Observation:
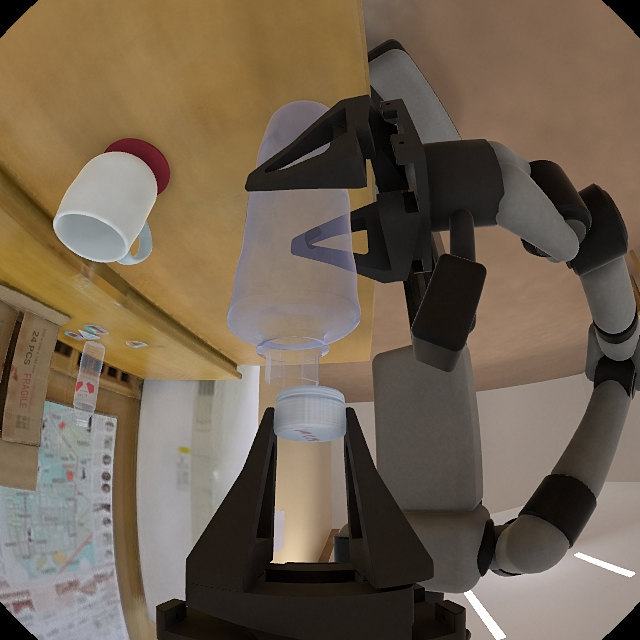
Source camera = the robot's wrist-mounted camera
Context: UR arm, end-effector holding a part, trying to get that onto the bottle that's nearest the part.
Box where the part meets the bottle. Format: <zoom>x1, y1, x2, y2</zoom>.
<zoom>220, 310, 390, 480</zoom>
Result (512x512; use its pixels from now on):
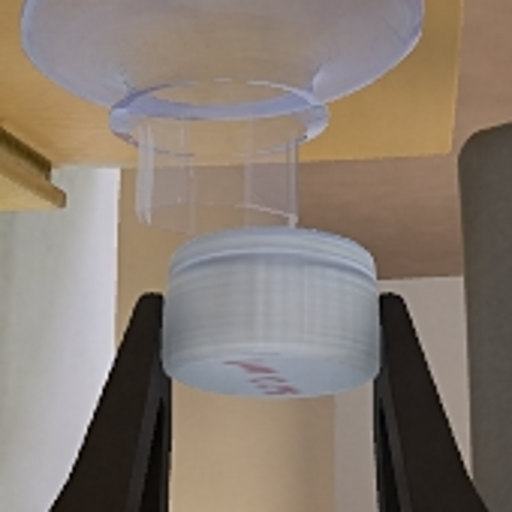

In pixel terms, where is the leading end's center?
[272, 264]

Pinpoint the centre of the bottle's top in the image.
[217, 222]

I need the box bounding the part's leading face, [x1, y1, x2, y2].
[169, 225, 374, 296]

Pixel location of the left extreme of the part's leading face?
[170, 260]

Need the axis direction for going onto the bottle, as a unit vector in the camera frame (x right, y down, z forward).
[-0.01, -0.91, 0.41]

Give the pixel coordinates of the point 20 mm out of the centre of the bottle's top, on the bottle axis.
[215, 344]

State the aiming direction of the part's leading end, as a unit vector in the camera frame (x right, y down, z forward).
[0.00, -0.81, 0.58]

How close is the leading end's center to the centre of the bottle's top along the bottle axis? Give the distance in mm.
7.4 mm

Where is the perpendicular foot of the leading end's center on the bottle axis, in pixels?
[216, 267]

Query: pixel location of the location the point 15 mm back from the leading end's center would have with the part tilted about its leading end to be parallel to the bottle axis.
[272, 359]

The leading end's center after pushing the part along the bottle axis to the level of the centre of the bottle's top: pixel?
[272, 218]

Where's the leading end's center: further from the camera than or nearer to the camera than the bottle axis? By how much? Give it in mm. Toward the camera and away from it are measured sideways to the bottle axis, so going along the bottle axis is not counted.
Can't tell exactly from this view: probably between 9.0 mm nearer and 1.0 mm further. I'd look again from closer, or from another side.

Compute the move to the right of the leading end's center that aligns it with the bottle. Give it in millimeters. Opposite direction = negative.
-8.9

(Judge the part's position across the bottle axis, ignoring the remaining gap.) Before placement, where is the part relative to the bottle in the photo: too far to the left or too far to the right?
It's too far to the right.

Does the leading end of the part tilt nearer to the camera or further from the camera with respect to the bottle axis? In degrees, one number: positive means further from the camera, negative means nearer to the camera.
11.2
